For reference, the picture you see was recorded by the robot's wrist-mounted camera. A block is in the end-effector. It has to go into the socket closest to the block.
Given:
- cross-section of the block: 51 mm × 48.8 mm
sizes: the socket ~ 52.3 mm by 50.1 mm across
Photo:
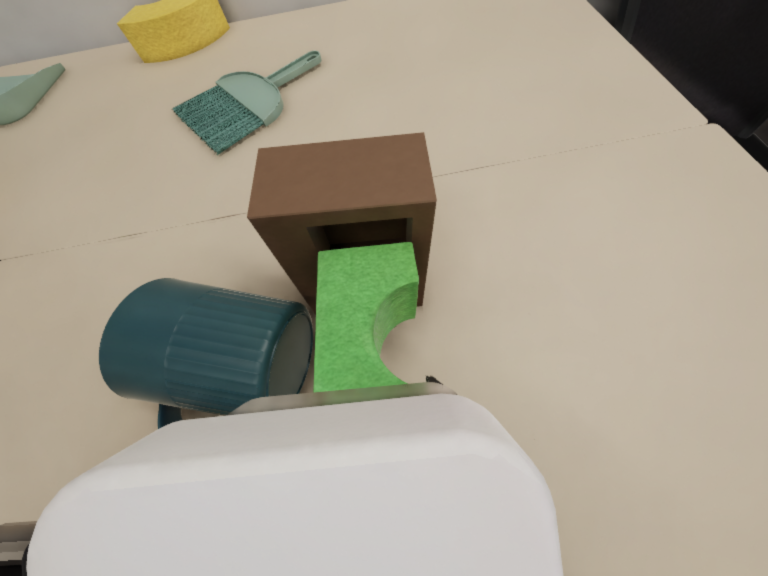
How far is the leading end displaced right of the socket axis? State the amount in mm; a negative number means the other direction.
2

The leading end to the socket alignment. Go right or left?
Left

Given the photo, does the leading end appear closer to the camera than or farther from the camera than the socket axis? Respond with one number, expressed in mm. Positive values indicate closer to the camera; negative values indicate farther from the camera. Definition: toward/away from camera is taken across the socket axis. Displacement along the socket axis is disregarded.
-15

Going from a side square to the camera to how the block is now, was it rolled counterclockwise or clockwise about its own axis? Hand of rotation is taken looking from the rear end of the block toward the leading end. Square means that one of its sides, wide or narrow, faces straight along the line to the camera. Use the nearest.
Counterclockwise

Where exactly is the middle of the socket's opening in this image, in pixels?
(364, 250)

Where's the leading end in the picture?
(369, 269)

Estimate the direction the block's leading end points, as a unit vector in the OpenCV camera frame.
[-0.07, -0.88, 0.48]

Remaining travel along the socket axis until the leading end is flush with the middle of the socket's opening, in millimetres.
4 mm

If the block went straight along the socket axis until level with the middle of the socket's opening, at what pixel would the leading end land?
(369, 264)
